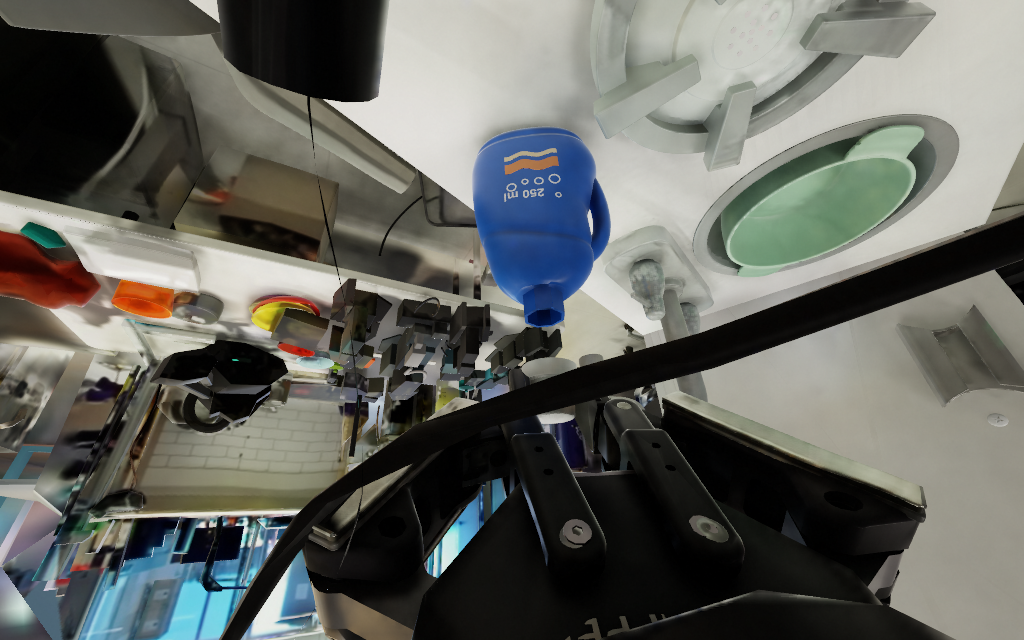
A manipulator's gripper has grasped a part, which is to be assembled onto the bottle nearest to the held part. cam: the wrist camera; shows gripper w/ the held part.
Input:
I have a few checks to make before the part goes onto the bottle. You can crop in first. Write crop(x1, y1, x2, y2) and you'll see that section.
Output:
crop(460, 250, 660, 450)
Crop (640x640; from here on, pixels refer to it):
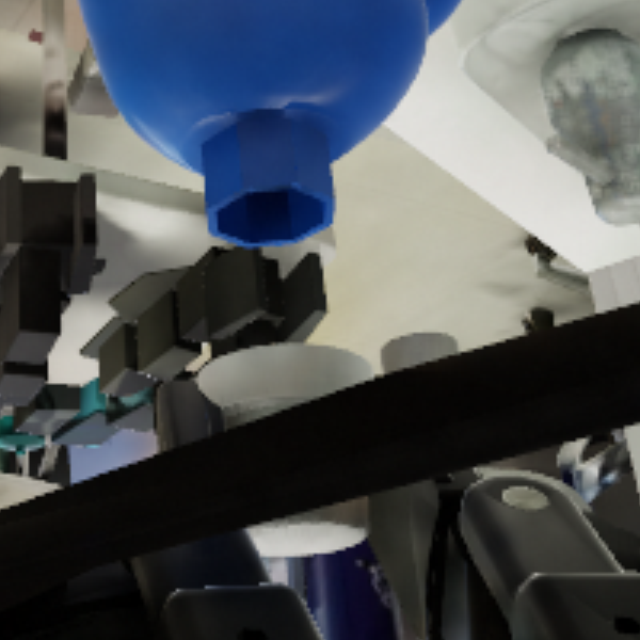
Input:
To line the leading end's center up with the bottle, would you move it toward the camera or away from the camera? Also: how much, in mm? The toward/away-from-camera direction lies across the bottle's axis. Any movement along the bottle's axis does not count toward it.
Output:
5.6 mm toward
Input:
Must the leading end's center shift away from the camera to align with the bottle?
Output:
no
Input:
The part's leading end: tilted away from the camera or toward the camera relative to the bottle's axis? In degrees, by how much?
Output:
0°
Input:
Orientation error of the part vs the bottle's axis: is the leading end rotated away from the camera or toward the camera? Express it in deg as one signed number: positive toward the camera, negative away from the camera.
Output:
0
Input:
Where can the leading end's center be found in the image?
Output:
[284, 374]
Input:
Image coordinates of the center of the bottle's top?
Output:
[271, 217]
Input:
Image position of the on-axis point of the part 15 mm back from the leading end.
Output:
[293, 478]
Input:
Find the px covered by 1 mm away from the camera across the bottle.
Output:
3.2
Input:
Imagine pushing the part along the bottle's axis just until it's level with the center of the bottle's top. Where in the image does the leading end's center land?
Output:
[270, 235]
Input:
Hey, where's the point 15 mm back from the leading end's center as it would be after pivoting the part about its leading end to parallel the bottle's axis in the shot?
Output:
[295, 477]
